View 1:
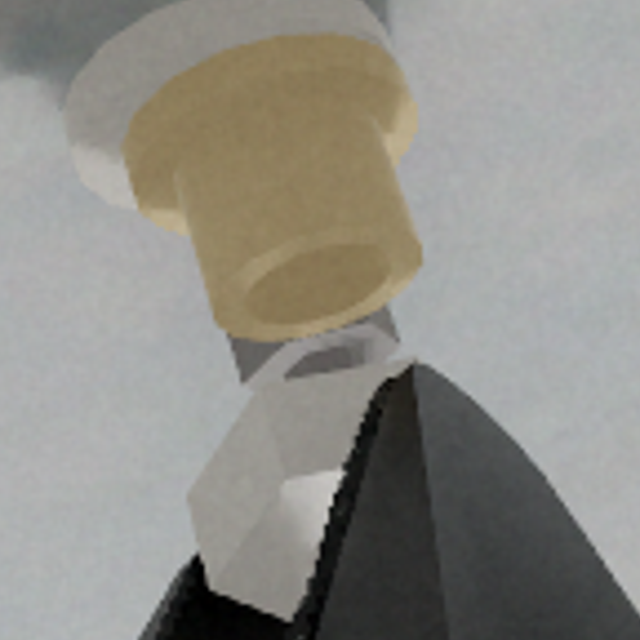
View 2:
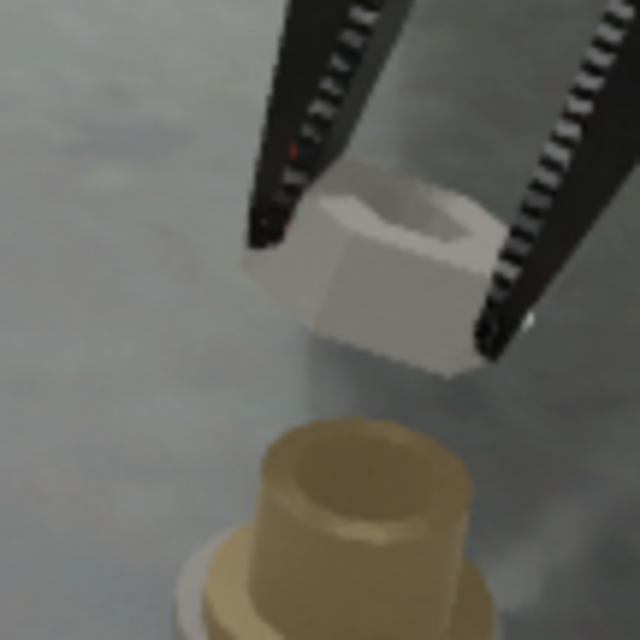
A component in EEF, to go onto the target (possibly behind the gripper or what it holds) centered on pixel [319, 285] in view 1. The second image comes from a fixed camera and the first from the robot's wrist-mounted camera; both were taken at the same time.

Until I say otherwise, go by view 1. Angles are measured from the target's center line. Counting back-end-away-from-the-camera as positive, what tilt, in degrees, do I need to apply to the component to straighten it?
19 degrees
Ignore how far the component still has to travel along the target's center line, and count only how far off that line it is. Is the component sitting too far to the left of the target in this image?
Yes
